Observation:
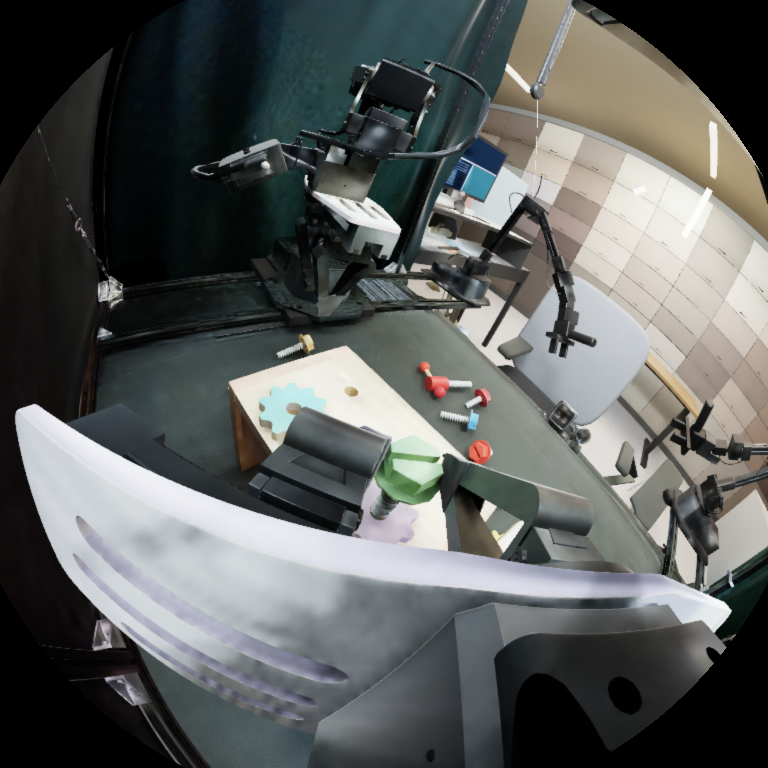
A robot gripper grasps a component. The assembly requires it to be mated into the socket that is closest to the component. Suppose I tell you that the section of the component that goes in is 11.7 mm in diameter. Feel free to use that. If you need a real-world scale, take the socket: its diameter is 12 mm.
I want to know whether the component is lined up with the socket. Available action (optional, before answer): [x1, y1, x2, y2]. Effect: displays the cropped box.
[320, 450, 420, 550]
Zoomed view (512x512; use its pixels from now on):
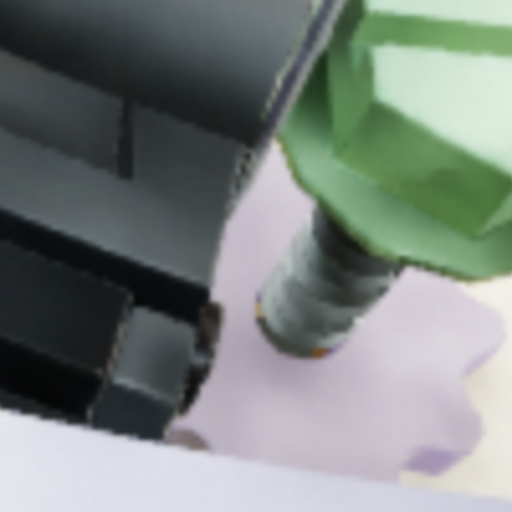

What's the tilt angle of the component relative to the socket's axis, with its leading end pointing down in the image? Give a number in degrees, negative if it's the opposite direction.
1

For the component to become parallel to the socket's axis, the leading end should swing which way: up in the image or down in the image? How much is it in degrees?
1 degree up
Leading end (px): (301, 308)
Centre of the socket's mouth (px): (303, 313)
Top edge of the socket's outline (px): (304, 269)
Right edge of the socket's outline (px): (351, 319)
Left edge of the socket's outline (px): (255, 307)
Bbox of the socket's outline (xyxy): [255, 269, 351, 359]
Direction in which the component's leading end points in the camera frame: [-0.30, 0.72, 0.62]
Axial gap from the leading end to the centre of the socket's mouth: 5.8 mm
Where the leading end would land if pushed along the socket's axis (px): (287, 326)
